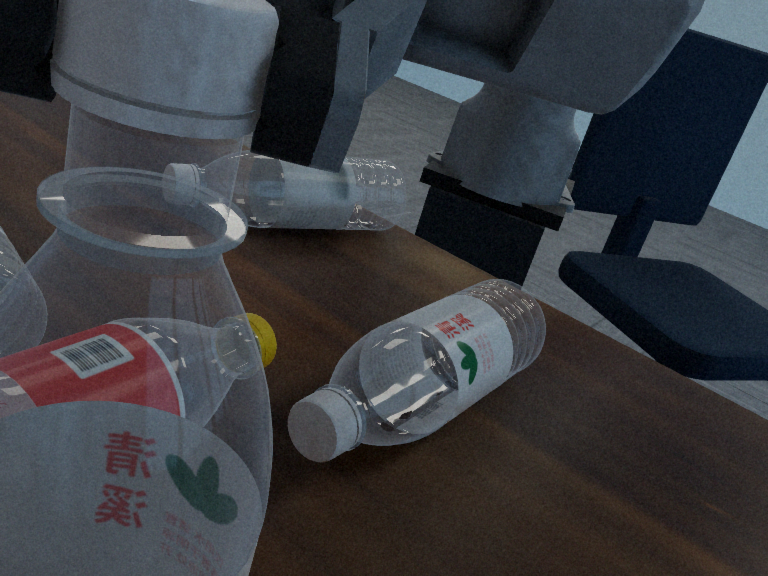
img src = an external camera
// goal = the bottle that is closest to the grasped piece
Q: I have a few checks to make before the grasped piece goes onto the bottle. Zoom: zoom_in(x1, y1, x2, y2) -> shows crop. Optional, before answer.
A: zoom_in(0, 0, 380, 380)
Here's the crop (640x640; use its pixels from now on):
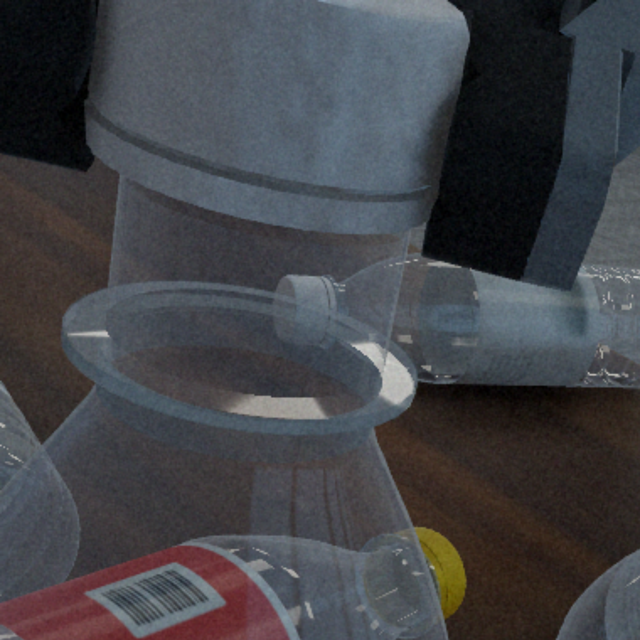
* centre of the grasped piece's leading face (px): [267, 171]
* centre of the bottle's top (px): [249, 339]
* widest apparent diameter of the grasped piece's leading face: 359 px
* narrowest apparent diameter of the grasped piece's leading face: 93 px
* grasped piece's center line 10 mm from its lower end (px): [284, 63]
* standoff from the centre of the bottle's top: 16.5 mm
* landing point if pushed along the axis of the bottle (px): [242, 337]
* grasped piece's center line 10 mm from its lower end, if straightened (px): [283, 62]
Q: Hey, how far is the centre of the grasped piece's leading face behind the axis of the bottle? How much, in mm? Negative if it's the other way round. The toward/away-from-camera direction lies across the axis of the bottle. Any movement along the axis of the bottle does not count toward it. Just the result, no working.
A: 0.4
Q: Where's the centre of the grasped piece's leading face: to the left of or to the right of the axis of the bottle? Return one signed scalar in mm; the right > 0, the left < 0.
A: -0.7
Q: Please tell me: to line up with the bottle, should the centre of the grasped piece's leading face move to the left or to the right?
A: right
